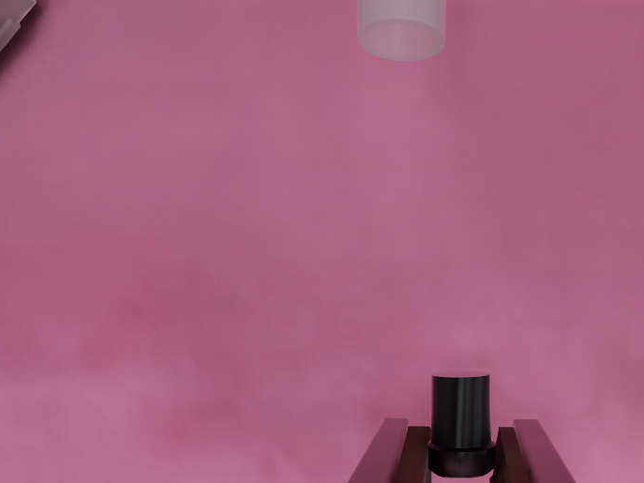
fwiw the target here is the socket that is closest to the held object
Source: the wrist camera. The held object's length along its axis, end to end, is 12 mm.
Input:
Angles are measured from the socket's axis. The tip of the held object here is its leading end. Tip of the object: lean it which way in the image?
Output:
Right
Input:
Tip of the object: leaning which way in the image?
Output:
Left
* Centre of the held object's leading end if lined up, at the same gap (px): [400, 371]
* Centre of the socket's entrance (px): [401, 41]
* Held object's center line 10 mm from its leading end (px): [461, 455]
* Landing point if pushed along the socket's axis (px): [469, 31]
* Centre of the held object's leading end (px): [460, 374]
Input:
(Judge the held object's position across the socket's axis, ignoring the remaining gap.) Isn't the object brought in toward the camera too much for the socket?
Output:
Yes
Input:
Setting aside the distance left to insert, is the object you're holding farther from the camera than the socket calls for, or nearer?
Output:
Nearer
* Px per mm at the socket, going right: 9.2
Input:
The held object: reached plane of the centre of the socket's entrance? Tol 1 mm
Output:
No
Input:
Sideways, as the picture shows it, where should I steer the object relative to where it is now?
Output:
Further left
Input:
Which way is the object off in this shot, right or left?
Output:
It's off to the right.
